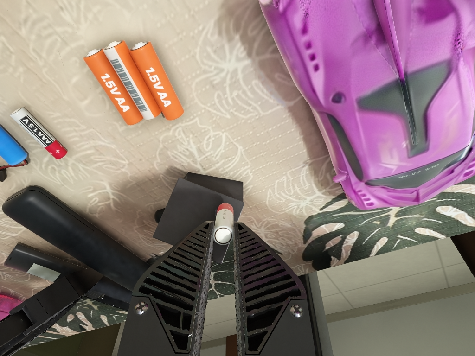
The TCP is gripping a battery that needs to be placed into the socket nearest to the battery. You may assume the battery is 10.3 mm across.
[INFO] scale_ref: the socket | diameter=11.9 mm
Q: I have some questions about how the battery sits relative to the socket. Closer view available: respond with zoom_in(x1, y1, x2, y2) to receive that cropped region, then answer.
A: zoom_in(180, 160, 280, 260)
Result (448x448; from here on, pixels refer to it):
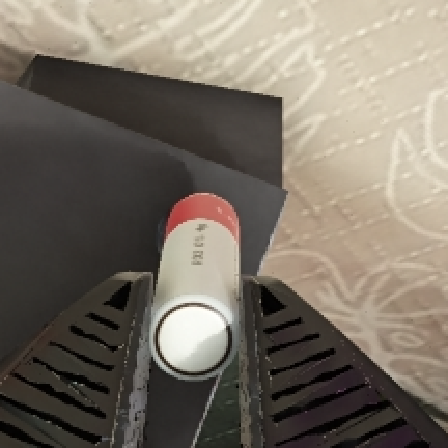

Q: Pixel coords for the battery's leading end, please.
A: (203, 224)

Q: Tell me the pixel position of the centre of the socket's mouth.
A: (194, 237)

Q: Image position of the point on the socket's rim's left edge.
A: (155, 237)

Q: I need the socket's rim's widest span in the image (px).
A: 77 px

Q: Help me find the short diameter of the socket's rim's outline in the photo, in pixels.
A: 76 px

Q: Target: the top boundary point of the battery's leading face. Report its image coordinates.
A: (203, 191)

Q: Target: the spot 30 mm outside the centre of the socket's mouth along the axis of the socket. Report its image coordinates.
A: (187, 213)

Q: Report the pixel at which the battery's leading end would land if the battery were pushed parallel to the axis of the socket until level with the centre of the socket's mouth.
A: (205, 235)

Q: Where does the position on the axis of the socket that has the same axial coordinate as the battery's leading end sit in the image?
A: (191, 226)

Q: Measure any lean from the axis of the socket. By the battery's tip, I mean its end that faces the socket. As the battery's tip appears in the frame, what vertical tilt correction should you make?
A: Tip tilted down

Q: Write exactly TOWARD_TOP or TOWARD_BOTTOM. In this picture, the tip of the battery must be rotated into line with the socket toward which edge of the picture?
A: TOWARD_BOTTOM

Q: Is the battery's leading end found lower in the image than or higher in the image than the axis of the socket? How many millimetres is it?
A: Higher, 0.3 mm

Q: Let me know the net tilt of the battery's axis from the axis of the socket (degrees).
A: 23 degrees
